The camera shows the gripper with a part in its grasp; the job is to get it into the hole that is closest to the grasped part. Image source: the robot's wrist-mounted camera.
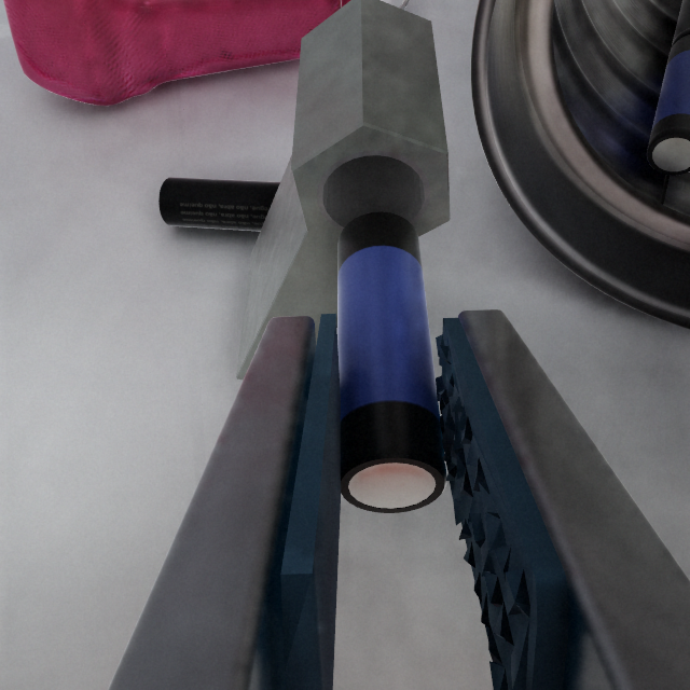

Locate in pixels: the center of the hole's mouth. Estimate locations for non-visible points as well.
(373, 197)

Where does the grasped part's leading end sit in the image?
(378, 237)

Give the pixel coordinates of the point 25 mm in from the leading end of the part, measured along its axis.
(383, 341)

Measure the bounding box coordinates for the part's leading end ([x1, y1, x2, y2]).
[340, 206, 416, 266]

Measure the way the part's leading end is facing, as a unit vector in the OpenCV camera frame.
[0.00, -0.74, 0.68]

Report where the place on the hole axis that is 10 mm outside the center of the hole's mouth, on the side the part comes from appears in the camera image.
(374, 238)

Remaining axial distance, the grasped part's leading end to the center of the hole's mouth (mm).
4 mm

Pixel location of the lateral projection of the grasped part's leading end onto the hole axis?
(373, 212)

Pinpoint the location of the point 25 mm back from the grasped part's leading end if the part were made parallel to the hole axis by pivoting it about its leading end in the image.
(381, 352)

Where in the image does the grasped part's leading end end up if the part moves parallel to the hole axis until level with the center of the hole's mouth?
(377, 222)

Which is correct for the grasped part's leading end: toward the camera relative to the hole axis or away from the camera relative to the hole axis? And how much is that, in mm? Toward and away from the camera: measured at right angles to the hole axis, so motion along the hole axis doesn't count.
6 mm away

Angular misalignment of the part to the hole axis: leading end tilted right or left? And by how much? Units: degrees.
1 degree left

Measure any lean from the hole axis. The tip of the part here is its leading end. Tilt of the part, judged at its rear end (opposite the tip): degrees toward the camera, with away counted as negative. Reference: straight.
6°

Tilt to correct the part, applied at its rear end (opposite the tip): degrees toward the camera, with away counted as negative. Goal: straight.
-6°

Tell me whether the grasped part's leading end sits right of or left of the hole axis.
Right
